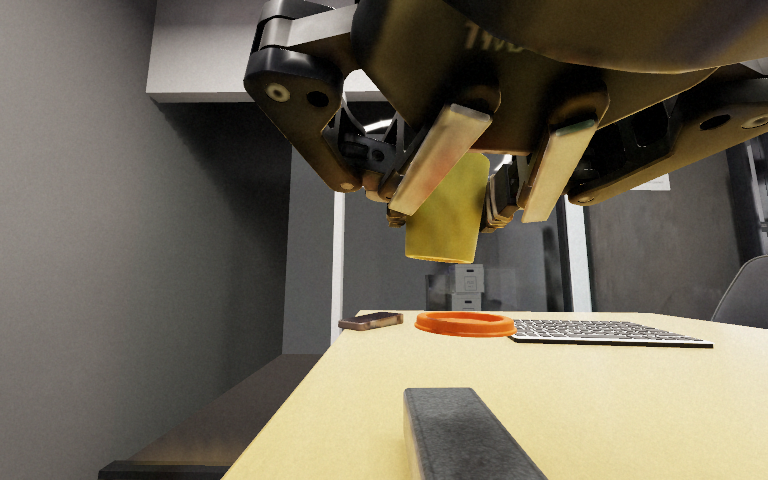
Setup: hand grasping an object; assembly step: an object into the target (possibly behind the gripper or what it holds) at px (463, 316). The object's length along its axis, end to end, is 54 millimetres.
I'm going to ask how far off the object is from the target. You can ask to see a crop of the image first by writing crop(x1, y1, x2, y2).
crop(340, 130, 560, 350)
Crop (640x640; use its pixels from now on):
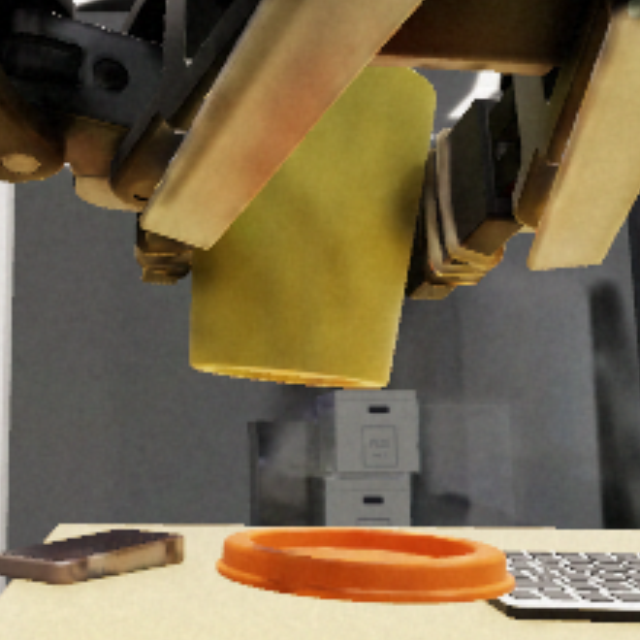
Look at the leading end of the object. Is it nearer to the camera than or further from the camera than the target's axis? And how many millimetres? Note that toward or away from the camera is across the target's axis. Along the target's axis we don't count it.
Can't tell exactly from this view: somewhere between 9 mm nearer and 8 mm further. A closer look or another angle would help.
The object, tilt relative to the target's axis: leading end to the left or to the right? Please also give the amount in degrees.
Left, 6 degrees
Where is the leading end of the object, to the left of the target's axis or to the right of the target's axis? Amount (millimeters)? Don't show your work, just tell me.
Left, 12 mm
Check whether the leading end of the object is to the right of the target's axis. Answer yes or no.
No
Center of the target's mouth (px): (359, 542)
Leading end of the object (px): (286, 377)
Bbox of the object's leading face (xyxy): [189, 365, 388, 388]
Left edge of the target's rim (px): (250, 538)
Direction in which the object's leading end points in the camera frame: [-0.11, 0.99, -0.11]
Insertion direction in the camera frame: [-0.01, 0.99, -0.12]
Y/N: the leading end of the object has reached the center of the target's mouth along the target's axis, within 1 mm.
No
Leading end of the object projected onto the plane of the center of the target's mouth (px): (288, 543)
